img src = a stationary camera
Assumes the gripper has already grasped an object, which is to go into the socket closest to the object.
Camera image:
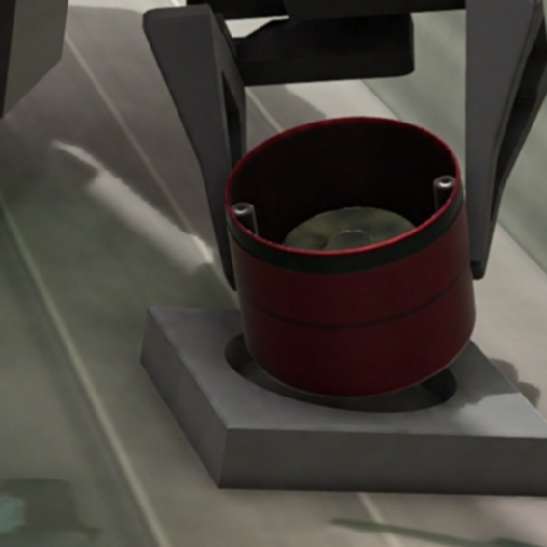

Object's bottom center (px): x=360, y=326
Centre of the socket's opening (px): x=340, y=367
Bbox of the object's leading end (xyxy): [245, 257, 475, 399]
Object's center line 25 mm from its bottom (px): x=351, y=256
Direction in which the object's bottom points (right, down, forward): [0.16, 0.79, 0.59]
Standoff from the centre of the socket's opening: 14 mm
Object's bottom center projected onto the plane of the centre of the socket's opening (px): x=352, y=371
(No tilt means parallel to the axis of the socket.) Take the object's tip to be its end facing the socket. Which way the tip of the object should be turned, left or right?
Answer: It should be turned to the left.
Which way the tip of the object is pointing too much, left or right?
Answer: It points too much to the right.
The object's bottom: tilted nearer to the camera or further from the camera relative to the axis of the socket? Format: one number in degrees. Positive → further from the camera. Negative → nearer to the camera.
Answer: 19.9
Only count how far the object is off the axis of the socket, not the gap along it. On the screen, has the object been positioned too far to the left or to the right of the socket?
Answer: It has been positioned too far to the right.
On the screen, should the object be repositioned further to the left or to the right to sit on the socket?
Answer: It should be repositioned further to the left.
